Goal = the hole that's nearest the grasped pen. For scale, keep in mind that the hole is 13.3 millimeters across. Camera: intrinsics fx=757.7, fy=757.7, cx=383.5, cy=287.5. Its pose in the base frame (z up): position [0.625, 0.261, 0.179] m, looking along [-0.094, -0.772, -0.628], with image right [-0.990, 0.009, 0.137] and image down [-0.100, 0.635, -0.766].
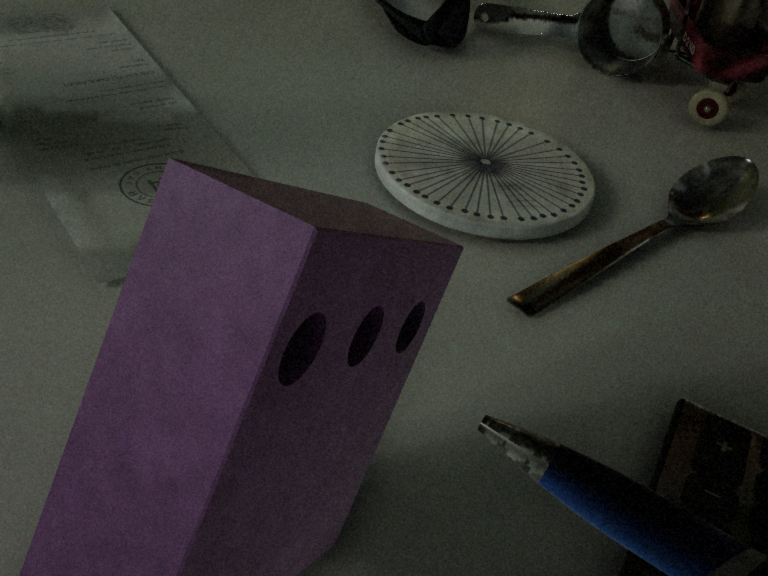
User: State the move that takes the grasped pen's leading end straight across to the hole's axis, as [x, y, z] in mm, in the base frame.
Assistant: [0.0, 0.0, 6.2]

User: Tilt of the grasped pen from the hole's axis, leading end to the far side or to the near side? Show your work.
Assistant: If it were straight, the grasped pen would be seen about 82° from end-on
It's seen about 86° from end-on
Its rear end leans 86 - 82 = 4° to the far side, so its leading end points to the near side
Answer: Near side

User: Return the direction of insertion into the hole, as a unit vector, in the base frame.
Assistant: [0.86, -0.52, 0.00]

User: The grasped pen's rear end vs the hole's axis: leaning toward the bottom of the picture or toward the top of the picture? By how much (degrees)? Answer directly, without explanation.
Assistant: 4° down

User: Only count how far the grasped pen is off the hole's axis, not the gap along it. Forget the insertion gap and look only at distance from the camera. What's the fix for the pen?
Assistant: Move it toward the camera.

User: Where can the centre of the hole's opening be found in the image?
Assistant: [366, 336]

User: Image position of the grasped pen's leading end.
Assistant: [481, 422]

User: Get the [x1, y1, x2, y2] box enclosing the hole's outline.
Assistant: [347, 305, 383, 366]

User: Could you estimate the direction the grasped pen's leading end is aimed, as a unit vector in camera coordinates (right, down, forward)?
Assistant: [-0.83, -0.49, 0.26]

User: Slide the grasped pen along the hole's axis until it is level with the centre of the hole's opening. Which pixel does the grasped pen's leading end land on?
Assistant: [362, 358]

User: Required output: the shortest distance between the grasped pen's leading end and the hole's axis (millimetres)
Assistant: 6.2
